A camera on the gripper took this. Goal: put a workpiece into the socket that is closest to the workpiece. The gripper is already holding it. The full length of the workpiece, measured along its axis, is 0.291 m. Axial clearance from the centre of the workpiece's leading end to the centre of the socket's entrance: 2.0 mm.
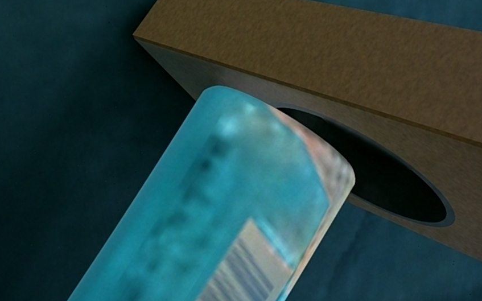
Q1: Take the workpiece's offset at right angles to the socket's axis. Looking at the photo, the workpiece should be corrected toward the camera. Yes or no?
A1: No

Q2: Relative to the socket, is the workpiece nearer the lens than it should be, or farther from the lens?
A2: Nearer

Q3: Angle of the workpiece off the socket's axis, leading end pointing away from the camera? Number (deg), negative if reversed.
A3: -3.8
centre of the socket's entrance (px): x=351, y=166
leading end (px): x=282, y=131
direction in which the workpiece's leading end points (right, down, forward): [0.54, -0.83, 0.14]
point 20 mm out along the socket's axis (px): x=311, y=232
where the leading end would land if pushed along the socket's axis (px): x=286, y=124
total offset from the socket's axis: 19.6 mm
